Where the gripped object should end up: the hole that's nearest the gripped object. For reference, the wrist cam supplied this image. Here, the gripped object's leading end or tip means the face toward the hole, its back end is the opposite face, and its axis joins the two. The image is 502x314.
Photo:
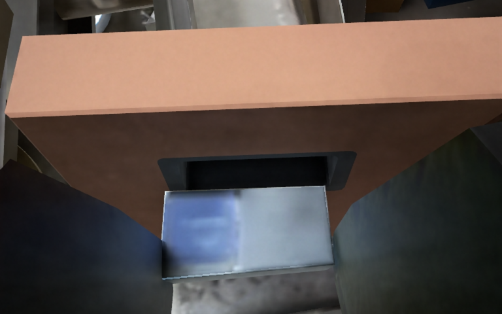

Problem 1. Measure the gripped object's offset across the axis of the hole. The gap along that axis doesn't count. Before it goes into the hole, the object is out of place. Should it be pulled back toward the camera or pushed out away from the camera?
Pushed out
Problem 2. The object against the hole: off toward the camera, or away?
toward the camera
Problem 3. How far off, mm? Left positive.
2.4 mm
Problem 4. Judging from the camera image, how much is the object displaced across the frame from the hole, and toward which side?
2.4 mm toward the left
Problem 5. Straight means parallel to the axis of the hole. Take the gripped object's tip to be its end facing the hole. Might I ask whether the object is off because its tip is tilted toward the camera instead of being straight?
Yes
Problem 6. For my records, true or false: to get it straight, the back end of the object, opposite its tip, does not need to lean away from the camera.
True
